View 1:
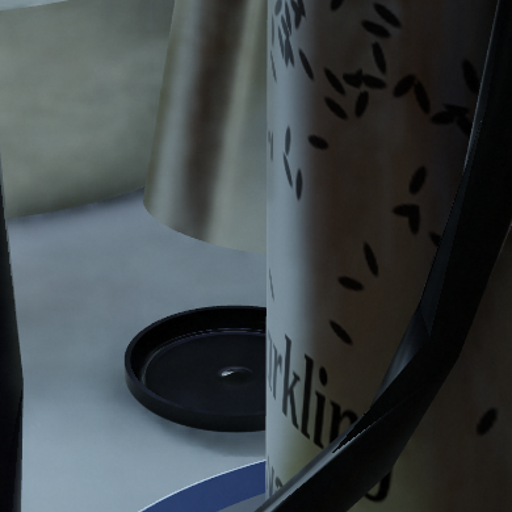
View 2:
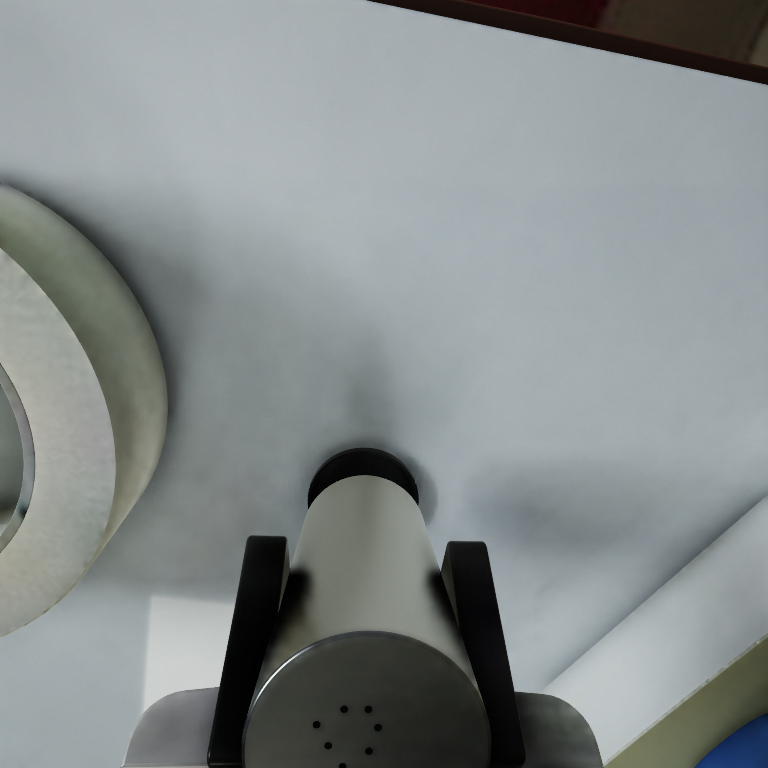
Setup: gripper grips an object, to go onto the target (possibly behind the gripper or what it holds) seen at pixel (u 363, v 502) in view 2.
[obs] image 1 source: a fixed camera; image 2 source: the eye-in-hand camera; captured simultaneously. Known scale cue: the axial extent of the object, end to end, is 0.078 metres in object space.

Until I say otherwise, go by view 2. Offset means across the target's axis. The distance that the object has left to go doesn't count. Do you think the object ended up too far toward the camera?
Yes
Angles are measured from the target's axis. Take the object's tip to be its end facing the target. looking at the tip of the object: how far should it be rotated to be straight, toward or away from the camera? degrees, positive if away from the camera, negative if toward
-12°
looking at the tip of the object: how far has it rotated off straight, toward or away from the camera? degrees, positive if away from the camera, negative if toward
+12°
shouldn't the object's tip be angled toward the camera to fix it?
yes
